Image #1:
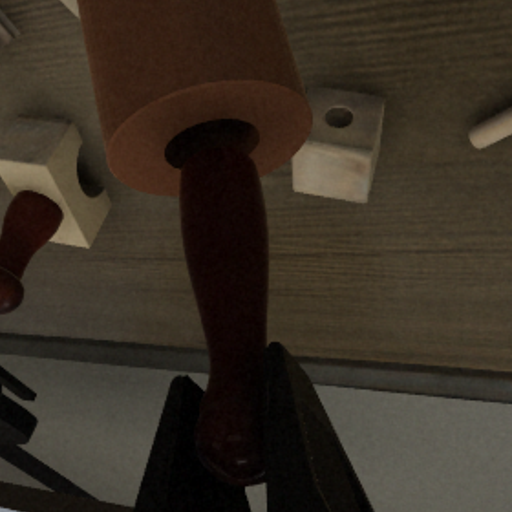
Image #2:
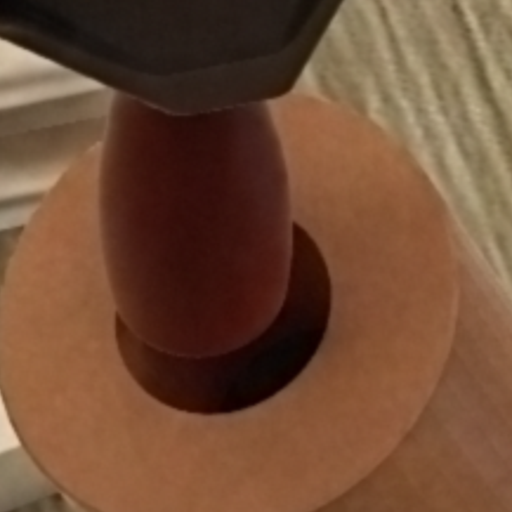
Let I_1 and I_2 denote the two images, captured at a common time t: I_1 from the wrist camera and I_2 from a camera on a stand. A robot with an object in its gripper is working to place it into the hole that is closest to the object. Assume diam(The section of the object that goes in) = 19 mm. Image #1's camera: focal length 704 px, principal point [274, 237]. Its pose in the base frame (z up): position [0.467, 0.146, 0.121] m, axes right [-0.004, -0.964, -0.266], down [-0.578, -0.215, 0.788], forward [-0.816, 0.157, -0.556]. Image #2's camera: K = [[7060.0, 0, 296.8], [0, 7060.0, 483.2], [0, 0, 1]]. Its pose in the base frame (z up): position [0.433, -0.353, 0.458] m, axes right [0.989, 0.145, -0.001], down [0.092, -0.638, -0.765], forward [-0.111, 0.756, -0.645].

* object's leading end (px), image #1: [218, 172]
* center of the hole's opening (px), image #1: [212, 146]
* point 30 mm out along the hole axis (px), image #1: [242, 263]
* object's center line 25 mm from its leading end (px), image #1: [227, 259]
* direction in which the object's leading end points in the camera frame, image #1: [-0.12, -0.78, 0.61]
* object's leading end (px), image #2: [198, 282]
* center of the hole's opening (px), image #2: [222, 308]
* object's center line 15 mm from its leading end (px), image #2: [195, 207]
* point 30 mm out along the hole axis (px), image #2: [129, 191]
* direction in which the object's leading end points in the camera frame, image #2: [0.01, 0.46, 0.89]
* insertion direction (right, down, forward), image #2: [0.29, 0.35, 0.89]
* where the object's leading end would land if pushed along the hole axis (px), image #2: [219, 308]
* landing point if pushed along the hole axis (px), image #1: [212, 147]

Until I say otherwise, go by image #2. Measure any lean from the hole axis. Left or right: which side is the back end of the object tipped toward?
Right

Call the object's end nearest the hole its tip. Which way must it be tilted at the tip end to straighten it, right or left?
right

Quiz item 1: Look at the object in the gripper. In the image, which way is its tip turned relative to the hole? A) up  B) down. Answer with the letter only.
B

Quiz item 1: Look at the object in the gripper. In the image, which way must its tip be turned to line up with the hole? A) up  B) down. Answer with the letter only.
A

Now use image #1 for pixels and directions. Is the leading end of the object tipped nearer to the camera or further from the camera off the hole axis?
further

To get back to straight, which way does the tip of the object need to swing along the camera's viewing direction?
Toward the camera
